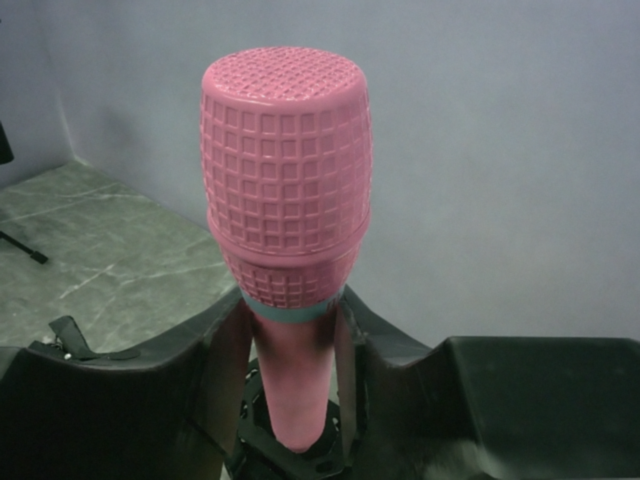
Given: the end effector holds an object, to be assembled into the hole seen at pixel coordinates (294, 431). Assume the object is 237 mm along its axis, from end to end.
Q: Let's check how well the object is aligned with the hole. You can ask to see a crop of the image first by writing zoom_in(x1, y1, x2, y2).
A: zoom_in(230, 340, 370, 480)
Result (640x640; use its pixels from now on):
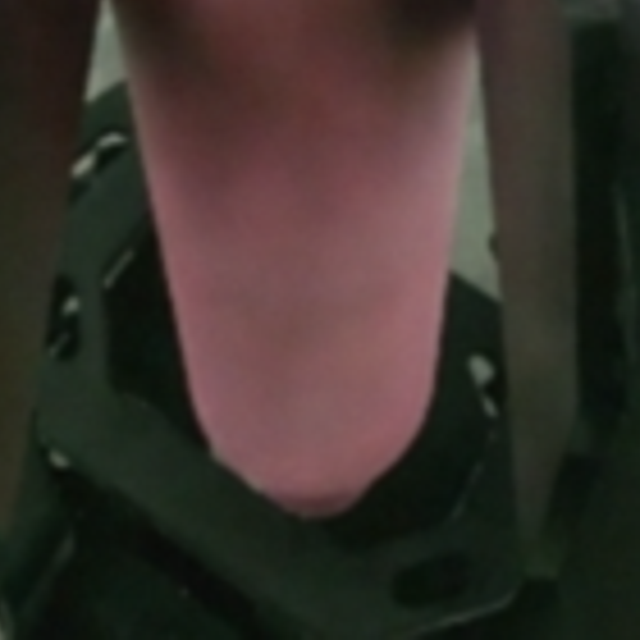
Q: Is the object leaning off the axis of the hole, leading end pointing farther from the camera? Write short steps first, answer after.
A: Leading end at (316, 457)
50 mm back along its center line: (311, 323)
If it were straight, that would be at (365, 320)
The difference has a component of 20.0 px closer to the camera
At about 8.11 px/mm, that's 20.0 / 8.11 = 2.5 mm
Its upper end leans asin(2.5 / 50) = 3° that way, so its leading end points farther from the camera
Answer: yes
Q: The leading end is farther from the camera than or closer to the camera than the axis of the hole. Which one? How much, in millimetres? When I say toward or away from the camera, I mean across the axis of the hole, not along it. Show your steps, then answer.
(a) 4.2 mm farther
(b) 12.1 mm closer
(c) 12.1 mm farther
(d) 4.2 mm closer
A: Leading end at (316, 457), hole at (293, 417)
Gap along the axis ≈ 23.5 mm
Pushed straight in, it lands at (298, 508)
Its miss has a component of 82.5 px closer to the camera
Scale that way ≈ 6.81 px/mm
Offset = 82.5 / 6.81 = 12.1 mm
Answer: b
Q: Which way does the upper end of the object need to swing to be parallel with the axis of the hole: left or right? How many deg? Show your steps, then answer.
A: Leading end at (316, 457)
50 mm back along its center line: (311, 323)
If it were straight, that would be at (365, 320)
The difference has a component of 50.2 px left
At about 8.01 px/mm, that's 50.2 / 8.01 = 6.3 mm
Its upper end leans asin(6.3 / 50) = 7° that way, so its leading end points right
Answer: right, 7°
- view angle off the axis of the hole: 19°
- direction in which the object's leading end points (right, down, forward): [-0.03, 0.72, 0.69]
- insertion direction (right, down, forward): [-0.16, 0.72, 0.67]
